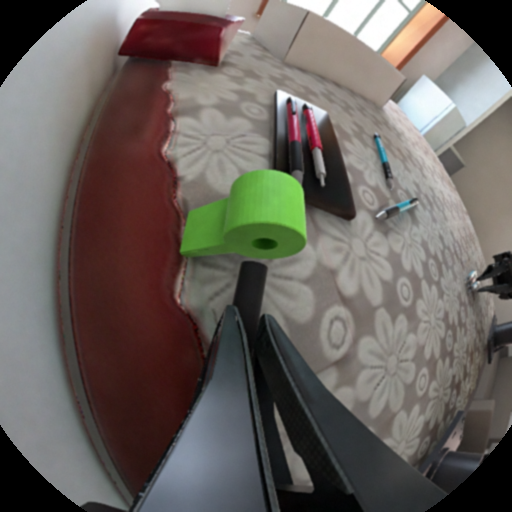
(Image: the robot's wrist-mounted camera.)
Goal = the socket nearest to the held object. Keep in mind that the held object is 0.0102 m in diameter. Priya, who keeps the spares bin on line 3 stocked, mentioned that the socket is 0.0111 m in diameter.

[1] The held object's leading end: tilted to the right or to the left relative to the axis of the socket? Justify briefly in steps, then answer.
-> Leading end at [254, 266]
20 mm back along its center line: [244, 320]
If it were straight, that would be at [250, 321]
The difference has a component of 6.6 px to the left
At about 2.92 px/mm, that's 6.6 / 2.92 = 2.3 mm
Its back end leans asin(2.3 / 20) = 7° that way, so its leading end points to the right
Answer: Right
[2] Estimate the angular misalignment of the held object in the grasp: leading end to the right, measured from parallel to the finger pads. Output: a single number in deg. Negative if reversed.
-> 0
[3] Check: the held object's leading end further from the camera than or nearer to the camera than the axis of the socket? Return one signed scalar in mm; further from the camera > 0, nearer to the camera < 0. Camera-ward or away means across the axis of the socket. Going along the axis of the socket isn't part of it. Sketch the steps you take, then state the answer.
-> Leading end at [254, 266], socket at [264, 244]
Gap along the axis ≈ 11.8 mm
Pushed straight in, it lands at [256, 237]
Its miss has a component of 6.2 px nearer to the camera
Scale that way ≈ 1.09 px/mm
Offset = 6.2 / 1.09 = 5.7 mm
Answer: -5.7
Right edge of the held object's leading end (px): [268, 268]
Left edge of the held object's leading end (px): [240, 263]
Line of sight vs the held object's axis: 71°
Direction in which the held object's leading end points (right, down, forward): [0.17, -0.91, 0.38]
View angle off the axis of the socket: 65°
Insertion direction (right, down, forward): [0.06, -0.93, 0.37]
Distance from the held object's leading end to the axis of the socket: 6.7 mm
